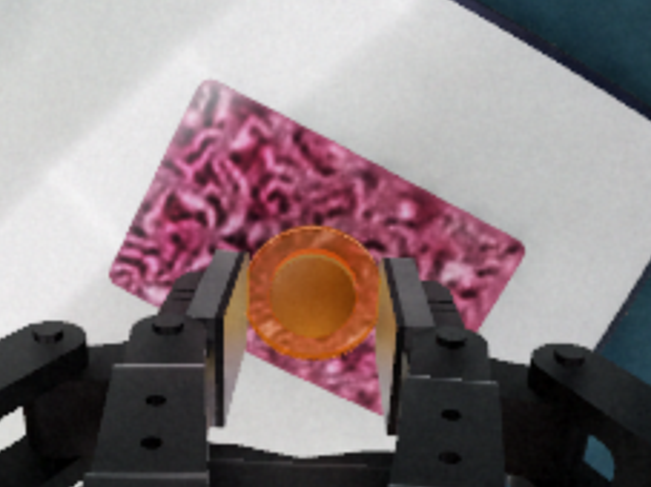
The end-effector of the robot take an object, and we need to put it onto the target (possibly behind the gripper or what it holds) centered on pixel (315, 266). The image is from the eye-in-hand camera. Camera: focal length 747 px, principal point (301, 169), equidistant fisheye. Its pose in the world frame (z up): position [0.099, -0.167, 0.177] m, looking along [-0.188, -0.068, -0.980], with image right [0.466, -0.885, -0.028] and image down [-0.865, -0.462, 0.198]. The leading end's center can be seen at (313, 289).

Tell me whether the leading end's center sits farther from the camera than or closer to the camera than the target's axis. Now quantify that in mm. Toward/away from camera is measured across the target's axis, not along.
0.4 mm closer
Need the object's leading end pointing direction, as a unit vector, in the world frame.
[-0.02, -0.02, -1.00]
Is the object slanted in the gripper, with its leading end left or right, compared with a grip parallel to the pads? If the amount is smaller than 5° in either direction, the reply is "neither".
neither
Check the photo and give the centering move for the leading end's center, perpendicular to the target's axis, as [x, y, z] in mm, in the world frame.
[-0.2, -0.5, 0.0]
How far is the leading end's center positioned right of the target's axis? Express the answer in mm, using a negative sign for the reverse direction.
-0.4
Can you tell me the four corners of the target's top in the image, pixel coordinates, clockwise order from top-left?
(203, 73), (531, 246), (412, 430), (103, 280)
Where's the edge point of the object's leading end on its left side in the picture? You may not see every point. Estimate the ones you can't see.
(244, 287)
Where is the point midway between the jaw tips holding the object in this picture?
(312, 308)
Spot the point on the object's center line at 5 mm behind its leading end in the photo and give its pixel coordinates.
(312, 297)
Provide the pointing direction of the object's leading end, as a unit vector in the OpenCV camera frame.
[0.03, -0.17, 0.98]
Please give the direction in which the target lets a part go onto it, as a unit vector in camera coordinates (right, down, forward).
[0.03, -0.20, 0.98]
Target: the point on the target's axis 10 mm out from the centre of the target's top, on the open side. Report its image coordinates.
(315, 280)
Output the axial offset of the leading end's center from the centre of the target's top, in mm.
17.2
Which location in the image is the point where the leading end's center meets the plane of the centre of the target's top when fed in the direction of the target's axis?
(314, 264)
